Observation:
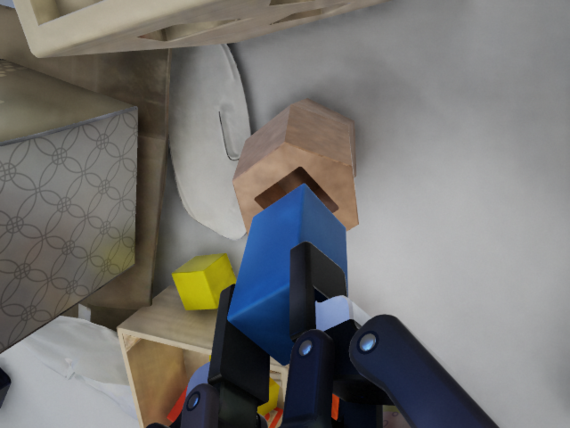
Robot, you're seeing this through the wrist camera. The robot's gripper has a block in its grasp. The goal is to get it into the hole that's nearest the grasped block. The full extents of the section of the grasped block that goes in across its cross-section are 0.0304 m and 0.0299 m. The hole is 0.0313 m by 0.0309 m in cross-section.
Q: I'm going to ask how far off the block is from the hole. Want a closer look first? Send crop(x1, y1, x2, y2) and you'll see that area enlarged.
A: crop(210, 80, 420, 290)
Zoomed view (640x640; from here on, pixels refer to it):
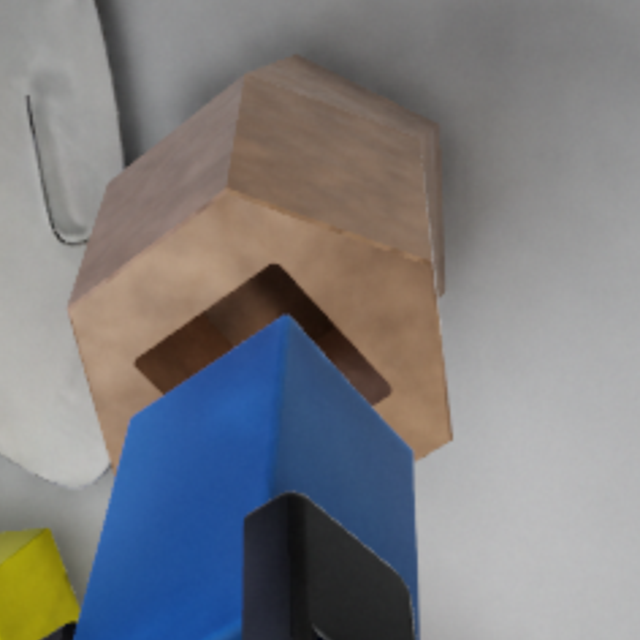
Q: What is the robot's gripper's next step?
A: Move the block 2 mm left and 9 mm away from the camera. Then guide it straight in.
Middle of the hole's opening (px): (263, 377)
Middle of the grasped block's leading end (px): (272, 434)
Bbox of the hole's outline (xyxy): [130, 259, 396, 483]
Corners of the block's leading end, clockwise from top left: (126, 417), (287, 309), (418, 452), (259, 546)
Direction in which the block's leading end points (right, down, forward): [0.08, -0.57, 0.82]
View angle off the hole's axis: 33°
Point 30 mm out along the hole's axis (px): (253, 489)
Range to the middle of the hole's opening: 23.0 cm
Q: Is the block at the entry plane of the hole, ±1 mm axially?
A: No
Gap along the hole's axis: 28 mm
